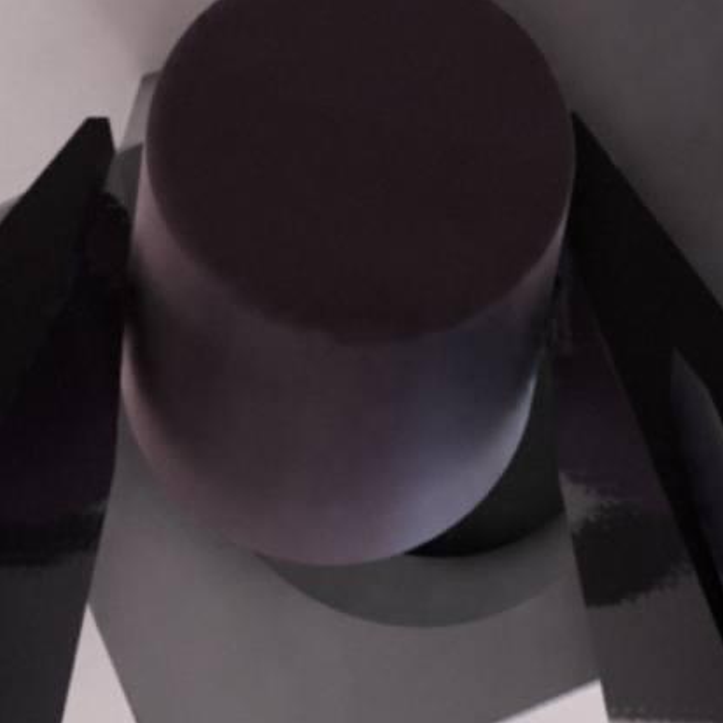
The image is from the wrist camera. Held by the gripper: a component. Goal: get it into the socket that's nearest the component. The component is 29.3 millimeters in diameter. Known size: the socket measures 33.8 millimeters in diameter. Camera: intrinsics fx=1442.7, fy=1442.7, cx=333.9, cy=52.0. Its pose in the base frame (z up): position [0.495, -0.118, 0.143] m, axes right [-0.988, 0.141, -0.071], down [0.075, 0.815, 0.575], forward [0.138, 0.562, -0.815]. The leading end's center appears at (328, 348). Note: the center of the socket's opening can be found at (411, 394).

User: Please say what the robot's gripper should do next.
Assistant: Tilt the component's tail end 11 degrees left and 24 degrees down in the image, pivoting on its leading end. Move the component 0.0052 m right and 0.0040 m down in the image. Then slide it straight in.
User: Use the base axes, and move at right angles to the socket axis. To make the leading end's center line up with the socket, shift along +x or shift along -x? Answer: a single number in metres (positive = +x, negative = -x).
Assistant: -0.0049
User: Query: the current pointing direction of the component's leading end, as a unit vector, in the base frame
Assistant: [0.21, 0.88, -0.42]
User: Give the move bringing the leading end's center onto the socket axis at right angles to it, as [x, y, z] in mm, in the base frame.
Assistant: [-4.9, 3.3, 2.8]
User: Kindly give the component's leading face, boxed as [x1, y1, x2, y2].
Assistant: [121, 161, 534, 564]
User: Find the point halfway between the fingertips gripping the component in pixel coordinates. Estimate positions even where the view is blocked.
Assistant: (334, 177)
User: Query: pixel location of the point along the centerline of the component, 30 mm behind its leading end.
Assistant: (355, 169)
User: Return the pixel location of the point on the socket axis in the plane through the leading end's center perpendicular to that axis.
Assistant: (402, 408)
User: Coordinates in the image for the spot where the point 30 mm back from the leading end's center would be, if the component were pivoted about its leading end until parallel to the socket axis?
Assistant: (239, 410)
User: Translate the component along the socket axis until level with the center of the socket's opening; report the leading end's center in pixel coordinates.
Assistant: (342, 338)
